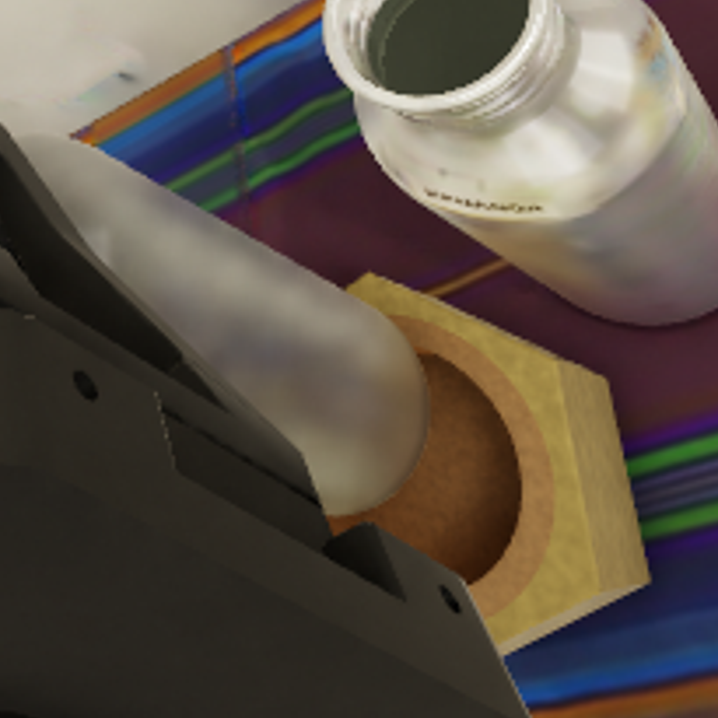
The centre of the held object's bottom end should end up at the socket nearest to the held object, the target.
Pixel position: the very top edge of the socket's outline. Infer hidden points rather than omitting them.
(386, 339)

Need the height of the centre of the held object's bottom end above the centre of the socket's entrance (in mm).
6.5 mm

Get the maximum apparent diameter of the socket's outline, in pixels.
271 px

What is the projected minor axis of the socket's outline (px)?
224 px

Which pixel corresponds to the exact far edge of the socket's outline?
(280, 444)

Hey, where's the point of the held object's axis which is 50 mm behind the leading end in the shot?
(211, 352)

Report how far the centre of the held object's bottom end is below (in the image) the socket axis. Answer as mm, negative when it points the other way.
-11.9

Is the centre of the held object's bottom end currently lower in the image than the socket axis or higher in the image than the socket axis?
Higher

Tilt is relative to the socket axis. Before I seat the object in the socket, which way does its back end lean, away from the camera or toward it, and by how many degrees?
Away from the camera, by 5.0 degrees.

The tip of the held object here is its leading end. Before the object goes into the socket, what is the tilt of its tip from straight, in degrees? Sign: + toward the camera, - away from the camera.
+5.0°

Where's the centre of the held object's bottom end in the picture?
(328, 401)

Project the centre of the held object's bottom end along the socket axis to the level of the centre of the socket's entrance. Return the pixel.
(339, 403)

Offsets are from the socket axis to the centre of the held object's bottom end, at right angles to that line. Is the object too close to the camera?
No.

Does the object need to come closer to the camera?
Yes.

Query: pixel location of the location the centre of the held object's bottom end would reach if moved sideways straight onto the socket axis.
(379, 460)

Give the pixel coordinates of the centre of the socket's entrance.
(390, 461)

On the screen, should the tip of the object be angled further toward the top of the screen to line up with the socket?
Yes

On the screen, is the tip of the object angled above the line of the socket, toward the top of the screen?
No
